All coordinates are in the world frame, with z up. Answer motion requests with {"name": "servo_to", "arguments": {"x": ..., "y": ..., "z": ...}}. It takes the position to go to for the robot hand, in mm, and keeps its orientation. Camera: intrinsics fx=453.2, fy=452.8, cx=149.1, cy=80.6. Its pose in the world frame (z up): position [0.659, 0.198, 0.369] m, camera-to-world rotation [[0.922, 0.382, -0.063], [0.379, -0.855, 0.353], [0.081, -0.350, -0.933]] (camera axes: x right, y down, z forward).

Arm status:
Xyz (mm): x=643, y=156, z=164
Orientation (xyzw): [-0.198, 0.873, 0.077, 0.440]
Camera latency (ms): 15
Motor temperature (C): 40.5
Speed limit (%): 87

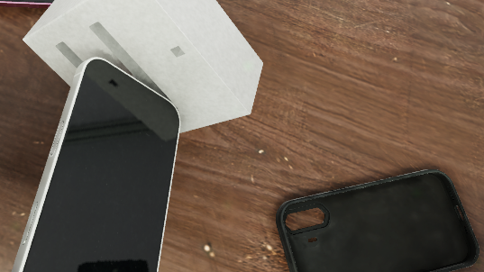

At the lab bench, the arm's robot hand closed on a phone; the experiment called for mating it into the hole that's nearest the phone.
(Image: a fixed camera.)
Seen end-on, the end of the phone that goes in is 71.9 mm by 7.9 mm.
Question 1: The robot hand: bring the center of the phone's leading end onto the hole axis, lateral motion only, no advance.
{"name": "servo_to", "arguments": {"x": 640, "y": 157, "z": 166}}
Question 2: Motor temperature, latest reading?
40.5 C
